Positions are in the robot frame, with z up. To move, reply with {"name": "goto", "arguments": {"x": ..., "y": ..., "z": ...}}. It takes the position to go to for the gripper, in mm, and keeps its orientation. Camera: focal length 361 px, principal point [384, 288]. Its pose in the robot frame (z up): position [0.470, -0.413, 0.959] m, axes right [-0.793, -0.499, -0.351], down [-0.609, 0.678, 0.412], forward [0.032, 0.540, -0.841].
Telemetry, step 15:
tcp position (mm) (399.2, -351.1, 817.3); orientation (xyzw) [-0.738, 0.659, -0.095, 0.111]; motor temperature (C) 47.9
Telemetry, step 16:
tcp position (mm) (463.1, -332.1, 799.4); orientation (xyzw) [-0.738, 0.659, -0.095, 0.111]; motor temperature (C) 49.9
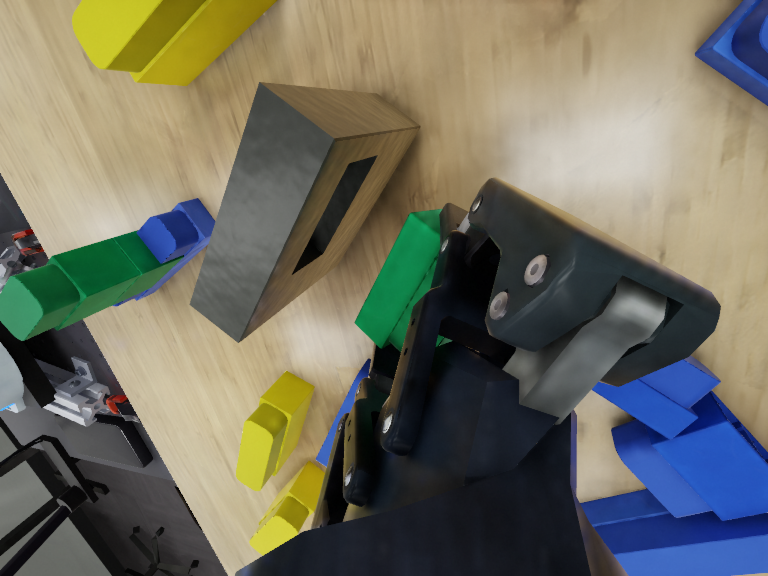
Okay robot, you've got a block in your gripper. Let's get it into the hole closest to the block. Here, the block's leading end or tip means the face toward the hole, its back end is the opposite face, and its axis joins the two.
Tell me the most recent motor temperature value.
49.9 C
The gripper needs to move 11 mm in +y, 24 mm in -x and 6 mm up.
{"name": "goto", "arguments": {"x": 439.1, "y": -321.1, "z": 805.4}}
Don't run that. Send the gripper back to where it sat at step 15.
{"name": "goto", "arguments": {"x": 399.2, "y": -351.1, "z": 817.3}}
